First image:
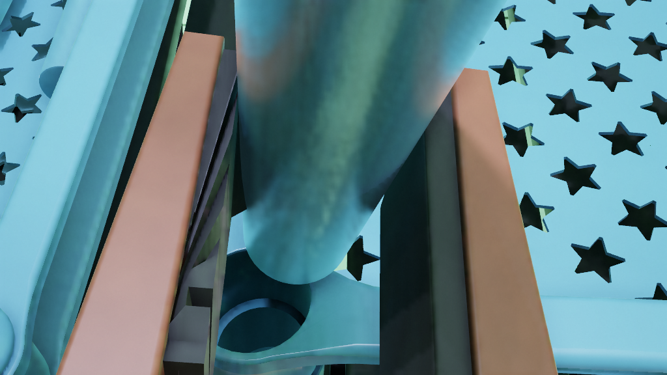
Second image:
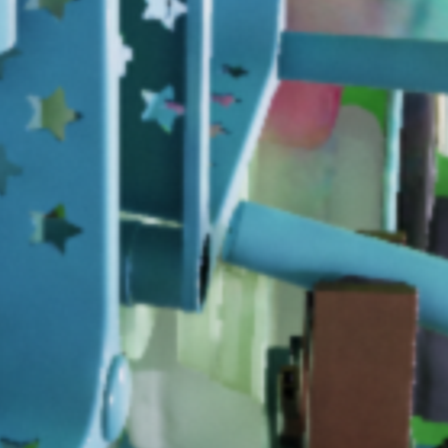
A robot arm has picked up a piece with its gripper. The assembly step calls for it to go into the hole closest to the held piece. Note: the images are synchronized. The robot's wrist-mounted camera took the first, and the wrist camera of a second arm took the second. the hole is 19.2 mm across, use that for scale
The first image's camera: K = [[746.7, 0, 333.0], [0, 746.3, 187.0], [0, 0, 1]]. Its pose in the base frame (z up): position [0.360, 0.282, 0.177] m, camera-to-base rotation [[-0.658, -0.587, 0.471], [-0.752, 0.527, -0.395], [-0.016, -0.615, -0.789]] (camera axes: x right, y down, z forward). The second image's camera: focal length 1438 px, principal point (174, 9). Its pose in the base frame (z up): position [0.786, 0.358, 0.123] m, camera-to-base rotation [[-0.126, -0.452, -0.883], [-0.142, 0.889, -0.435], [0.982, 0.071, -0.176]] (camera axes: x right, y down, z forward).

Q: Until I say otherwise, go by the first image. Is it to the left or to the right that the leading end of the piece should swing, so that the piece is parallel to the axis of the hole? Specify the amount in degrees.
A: 4.5 deg right

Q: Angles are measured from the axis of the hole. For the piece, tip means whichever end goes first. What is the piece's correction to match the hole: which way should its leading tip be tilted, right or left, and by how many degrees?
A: Right, 4.5 degrees

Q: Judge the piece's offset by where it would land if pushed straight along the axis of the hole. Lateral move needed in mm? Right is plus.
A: -9 mm

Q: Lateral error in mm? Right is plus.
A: 9 mm

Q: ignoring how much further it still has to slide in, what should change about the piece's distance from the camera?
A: make it closer

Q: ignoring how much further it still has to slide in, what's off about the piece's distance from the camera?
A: it's too far

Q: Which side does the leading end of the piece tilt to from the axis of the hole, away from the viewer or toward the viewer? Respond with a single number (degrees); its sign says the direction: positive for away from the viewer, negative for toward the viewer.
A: 19.7

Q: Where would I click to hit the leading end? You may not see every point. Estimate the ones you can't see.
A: (296, 234)

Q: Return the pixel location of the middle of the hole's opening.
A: (251, 297)

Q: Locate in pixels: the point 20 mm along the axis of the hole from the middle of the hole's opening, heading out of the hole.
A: (237, 228)

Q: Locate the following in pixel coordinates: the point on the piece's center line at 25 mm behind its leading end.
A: (310, 183)

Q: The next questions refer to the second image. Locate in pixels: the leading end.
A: (229, 229)

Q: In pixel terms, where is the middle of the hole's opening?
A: (204, 270)

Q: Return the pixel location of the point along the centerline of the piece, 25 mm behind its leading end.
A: (317, 256)

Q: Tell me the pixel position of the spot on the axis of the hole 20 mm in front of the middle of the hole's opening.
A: (279, 278)

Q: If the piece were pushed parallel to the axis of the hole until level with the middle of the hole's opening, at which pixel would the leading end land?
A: (209, 227)

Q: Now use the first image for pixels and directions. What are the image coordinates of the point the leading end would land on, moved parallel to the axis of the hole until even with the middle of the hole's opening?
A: (298, 251)
